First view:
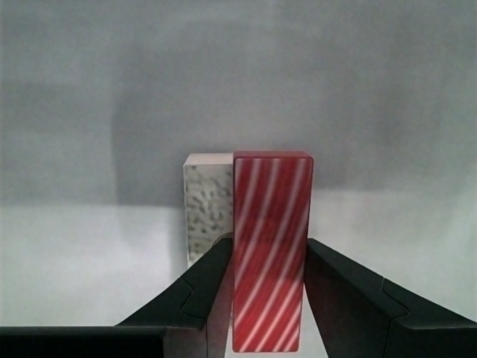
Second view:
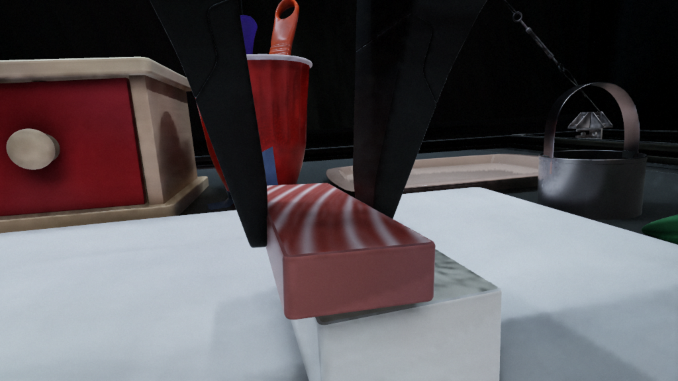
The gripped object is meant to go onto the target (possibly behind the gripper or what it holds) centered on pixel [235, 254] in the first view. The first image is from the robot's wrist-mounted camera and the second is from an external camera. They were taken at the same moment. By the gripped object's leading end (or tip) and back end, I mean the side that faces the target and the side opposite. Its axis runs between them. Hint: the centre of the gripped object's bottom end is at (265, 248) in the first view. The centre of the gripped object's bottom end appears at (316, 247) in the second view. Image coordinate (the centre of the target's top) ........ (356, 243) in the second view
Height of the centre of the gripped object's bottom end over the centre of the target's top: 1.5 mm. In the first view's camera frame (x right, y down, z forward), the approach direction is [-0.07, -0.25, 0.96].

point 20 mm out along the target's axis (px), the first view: (239, 286)
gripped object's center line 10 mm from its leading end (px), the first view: (269, 263)
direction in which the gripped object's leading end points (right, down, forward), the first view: [-0.02, -0.27, 0.96]
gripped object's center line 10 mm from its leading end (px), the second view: (315, 208)
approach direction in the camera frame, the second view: [0.05, 0.98, 0.19]
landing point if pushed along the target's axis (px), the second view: (316, 252)
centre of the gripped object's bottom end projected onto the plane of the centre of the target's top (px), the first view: (265, 246)
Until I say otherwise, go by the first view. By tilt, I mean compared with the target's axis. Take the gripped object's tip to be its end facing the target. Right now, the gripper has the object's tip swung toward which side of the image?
Right
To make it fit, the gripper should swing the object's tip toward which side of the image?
Left
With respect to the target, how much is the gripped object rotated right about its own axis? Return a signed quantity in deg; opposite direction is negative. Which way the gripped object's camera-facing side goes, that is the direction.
0
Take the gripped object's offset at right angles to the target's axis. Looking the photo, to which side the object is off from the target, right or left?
Right
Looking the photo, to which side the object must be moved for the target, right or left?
Left
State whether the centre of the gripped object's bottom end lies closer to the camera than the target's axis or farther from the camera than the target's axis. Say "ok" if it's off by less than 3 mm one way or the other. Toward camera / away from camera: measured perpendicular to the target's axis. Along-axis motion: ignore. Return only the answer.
ok
